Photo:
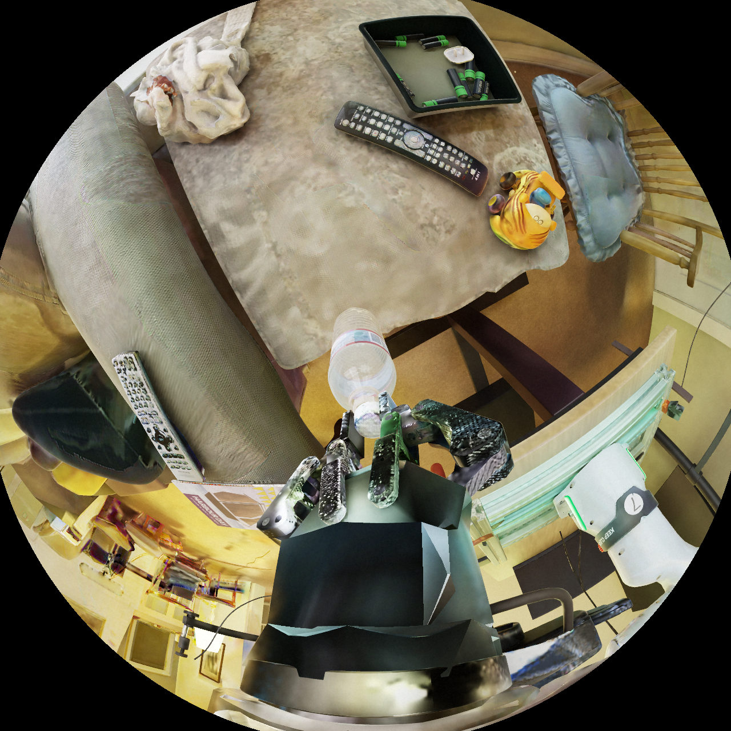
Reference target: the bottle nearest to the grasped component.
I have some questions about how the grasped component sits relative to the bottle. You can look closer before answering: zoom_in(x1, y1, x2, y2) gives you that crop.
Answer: zoom_in(330, 360, 430, 460)
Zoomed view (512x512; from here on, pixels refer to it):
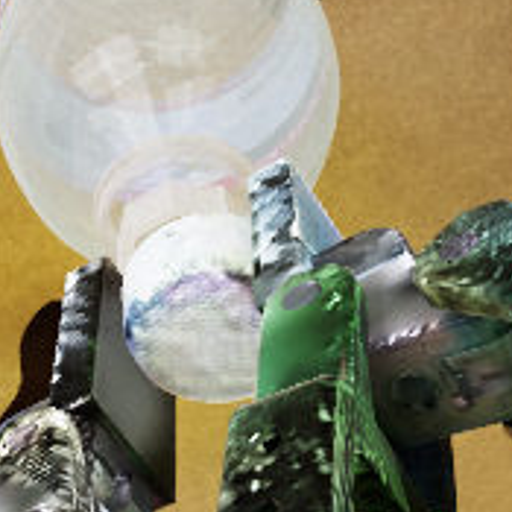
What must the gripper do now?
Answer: Tilt the grasped component's rear end 2° right and 6° away from the camera, pivoting on its leading end. Shift the grasped component 4 mm left and 4 mm away from the camera. Then push it straight on.
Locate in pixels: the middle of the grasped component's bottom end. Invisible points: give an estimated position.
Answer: [215, 290]
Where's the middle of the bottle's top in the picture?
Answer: [187, 263]
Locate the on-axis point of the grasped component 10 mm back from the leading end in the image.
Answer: [218, 331]
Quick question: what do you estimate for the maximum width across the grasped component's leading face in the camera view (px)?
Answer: 186 px
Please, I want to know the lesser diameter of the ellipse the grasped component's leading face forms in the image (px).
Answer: 151 px
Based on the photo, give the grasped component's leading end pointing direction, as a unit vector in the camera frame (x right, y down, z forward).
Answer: [-0.02, -0.39, 0.92]
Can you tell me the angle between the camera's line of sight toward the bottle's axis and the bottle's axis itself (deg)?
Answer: 39°
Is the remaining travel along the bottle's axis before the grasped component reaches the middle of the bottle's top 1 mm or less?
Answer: No
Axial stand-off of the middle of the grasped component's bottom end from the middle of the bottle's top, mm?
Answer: 12 mm
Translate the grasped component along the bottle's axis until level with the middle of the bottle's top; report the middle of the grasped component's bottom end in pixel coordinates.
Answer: [207, 240]
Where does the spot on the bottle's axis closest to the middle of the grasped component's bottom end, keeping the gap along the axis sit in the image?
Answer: [193, 313]
